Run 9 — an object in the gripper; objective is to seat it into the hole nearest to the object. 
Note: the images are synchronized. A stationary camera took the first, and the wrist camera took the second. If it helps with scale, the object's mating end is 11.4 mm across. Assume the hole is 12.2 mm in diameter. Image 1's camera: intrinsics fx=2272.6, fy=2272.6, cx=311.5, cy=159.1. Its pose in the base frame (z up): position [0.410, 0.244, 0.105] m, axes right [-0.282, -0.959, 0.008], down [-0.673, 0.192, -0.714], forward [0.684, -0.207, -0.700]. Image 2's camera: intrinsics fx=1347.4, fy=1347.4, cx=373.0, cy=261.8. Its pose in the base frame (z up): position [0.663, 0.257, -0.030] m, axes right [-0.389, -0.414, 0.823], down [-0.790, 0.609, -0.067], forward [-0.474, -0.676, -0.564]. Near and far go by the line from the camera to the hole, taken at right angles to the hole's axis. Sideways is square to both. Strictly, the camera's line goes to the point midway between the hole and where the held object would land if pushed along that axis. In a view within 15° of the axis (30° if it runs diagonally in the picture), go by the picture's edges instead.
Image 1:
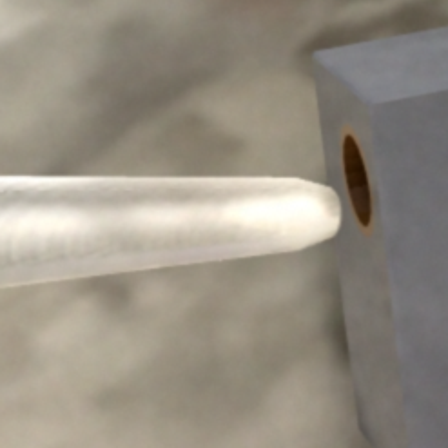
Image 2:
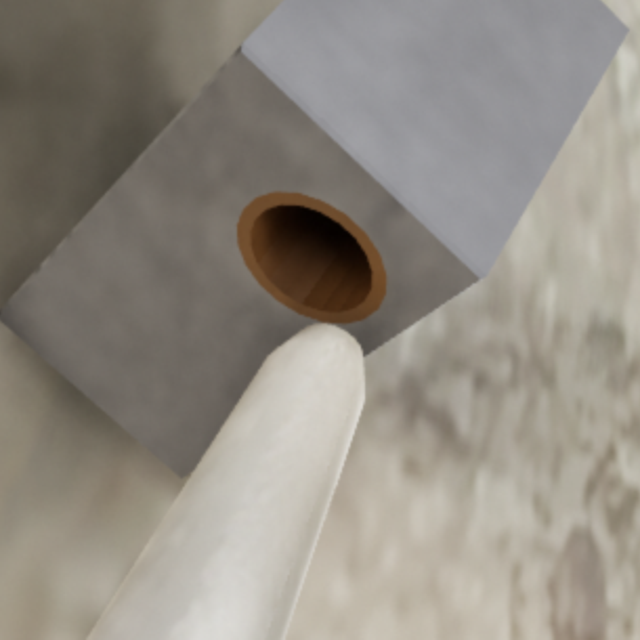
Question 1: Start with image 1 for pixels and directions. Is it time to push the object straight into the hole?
No. Tilt the object's rear end 8° toward the bottom of the picture and 6° to the far side, pivoting on its leading end. Shift the object 3.4 mm toward the top of the picture and 5.7 mm to the far side. Then guide it straight in.

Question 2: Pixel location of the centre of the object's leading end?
x=335, y=211

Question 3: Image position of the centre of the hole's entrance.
x=356, y=180

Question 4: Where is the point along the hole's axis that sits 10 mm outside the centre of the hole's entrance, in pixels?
x=282, y=195

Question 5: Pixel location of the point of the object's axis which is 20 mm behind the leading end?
x=182, y=219

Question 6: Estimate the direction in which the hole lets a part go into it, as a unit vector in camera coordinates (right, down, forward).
[0.96, -0.19, 0.21]

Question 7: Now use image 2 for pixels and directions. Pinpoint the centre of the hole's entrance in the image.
x=310, y=259

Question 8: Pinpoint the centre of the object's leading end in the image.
x=331, y=347

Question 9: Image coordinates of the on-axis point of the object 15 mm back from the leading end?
x=276, y=462

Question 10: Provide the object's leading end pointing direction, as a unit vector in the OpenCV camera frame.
[0.27, -0.56, 0.78]

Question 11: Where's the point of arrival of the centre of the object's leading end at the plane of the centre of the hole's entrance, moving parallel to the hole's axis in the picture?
x=354, y=313

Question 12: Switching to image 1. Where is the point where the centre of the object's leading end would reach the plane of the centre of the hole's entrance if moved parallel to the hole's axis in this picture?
x=371, y=204

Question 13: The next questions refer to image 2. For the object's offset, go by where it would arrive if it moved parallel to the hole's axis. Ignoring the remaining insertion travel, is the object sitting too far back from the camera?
Yes.

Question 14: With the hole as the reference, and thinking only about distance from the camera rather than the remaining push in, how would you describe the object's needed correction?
Closer to the camera
